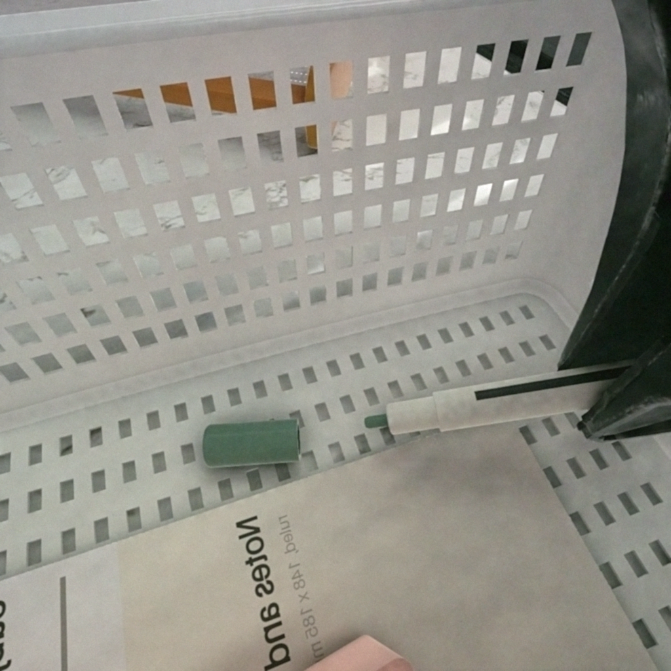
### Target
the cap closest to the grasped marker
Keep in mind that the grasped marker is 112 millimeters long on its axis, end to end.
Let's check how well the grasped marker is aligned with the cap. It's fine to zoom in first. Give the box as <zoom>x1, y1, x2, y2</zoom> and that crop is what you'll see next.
<zoom>220, 320, 430, 530</zoom>
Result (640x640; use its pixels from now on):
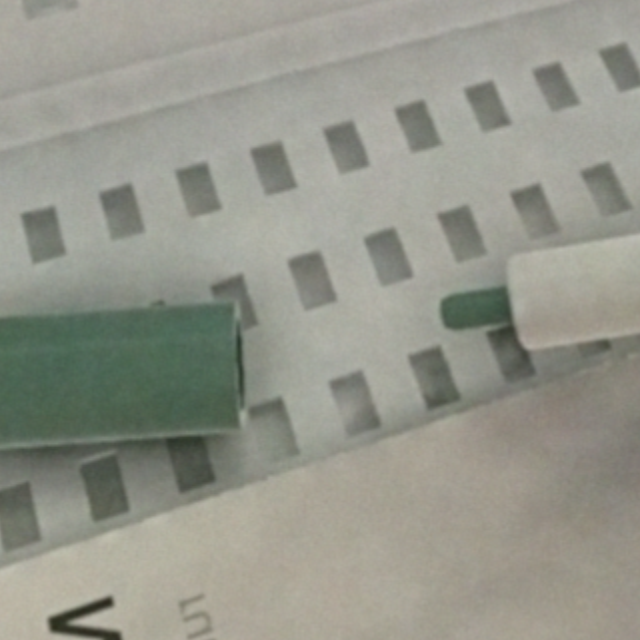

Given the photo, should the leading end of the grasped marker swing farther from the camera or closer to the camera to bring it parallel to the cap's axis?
closer

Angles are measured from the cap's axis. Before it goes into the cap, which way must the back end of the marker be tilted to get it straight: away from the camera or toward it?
The back end must be tilted 14° away from the camera.

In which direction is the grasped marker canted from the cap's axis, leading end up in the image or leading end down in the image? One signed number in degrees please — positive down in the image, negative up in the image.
5

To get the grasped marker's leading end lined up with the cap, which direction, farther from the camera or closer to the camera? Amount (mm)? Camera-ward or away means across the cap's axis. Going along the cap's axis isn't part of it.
Hard to tell from this view: somewhere between 4.0 mm closer and 10.0 mm farther. I'd look again from closer, or from another side.

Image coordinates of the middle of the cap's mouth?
(239, 364)

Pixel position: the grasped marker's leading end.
(439, 315)

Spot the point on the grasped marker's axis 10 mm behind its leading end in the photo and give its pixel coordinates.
(533, 300)

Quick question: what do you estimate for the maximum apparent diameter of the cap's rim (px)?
97

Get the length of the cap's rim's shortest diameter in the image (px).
6

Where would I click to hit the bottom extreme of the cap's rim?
(242, 413)

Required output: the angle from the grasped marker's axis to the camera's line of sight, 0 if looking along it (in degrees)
81

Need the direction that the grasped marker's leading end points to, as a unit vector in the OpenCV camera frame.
[-0.96, 0.19, 0.18]

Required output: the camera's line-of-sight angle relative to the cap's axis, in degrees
86

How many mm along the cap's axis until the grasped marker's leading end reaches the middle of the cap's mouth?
21.5 mm

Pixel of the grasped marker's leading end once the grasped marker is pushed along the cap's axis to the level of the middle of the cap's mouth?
(234, 329)

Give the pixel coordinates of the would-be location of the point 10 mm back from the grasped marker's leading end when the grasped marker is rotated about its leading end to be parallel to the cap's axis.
(533, 308)
